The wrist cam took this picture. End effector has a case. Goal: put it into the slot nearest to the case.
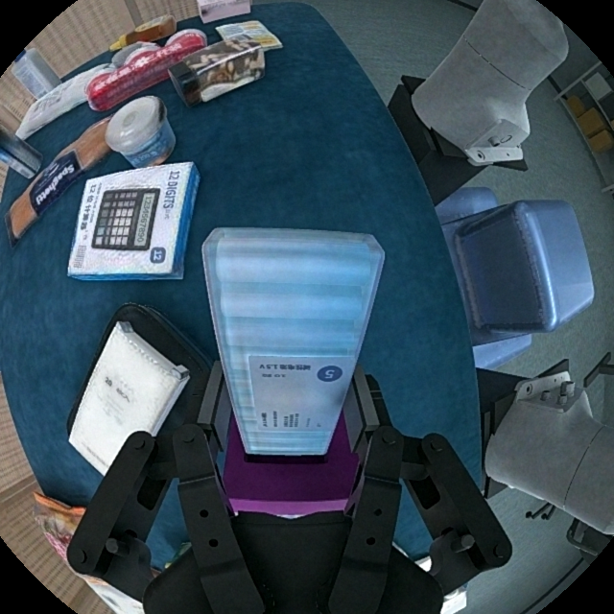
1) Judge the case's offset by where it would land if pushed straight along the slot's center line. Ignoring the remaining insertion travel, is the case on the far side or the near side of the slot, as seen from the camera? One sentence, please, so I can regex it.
It is on the far side.
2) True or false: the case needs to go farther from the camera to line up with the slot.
False
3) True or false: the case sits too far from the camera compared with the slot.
True
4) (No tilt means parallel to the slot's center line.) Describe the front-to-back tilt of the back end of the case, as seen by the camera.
Leaning toward the camera
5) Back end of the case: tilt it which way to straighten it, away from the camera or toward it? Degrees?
Away from the camera, 6.5°
